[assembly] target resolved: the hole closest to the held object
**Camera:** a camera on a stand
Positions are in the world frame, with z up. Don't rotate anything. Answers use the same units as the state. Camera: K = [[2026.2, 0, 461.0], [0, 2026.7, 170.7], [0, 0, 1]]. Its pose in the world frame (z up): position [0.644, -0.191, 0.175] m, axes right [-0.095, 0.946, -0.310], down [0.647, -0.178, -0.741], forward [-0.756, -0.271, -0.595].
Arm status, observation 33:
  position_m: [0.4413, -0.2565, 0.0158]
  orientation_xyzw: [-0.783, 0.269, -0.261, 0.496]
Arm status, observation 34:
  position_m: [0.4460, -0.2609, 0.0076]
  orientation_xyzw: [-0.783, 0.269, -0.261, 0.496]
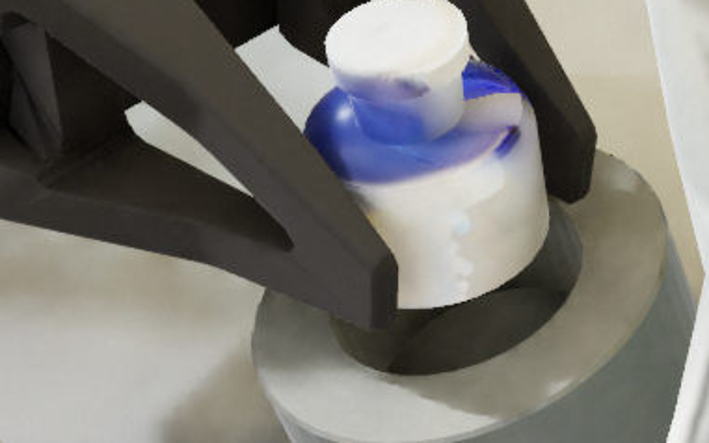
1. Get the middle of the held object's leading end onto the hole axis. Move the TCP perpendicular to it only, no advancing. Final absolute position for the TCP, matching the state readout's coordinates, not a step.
[0.4462, -0.2608, 0.0076]
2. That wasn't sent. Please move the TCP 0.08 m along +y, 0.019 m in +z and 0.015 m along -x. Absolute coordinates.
[0.4310, -0.1809, 0.0266]
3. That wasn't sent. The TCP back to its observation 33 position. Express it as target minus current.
[-0.0047, 0.0044, 0.0082]
